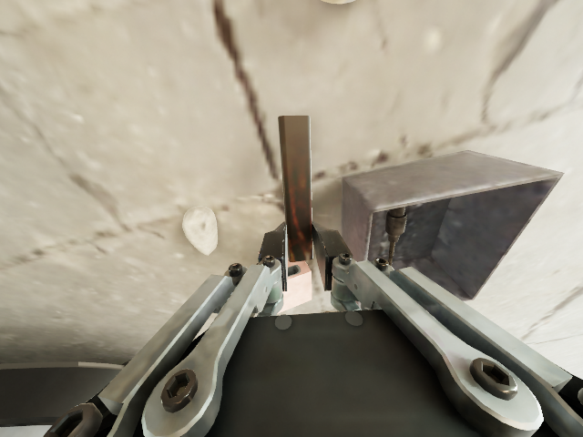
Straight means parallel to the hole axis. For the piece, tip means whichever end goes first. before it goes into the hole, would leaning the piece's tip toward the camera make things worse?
yes
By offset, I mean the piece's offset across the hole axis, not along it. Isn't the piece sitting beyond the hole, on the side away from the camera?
No
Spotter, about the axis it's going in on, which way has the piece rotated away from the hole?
Clockwise
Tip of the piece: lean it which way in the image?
Right
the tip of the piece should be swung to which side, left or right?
right
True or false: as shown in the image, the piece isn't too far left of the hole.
True
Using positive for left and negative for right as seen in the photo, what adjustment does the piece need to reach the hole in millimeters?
+12.4 mm
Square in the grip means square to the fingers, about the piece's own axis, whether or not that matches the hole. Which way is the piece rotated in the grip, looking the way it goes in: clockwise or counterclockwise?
counterclockwise
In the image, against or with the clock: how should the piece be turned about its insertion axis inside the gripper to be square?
with the clock
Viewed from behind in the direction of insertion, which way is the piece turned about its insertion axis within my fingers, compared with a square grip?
Anticlockwise
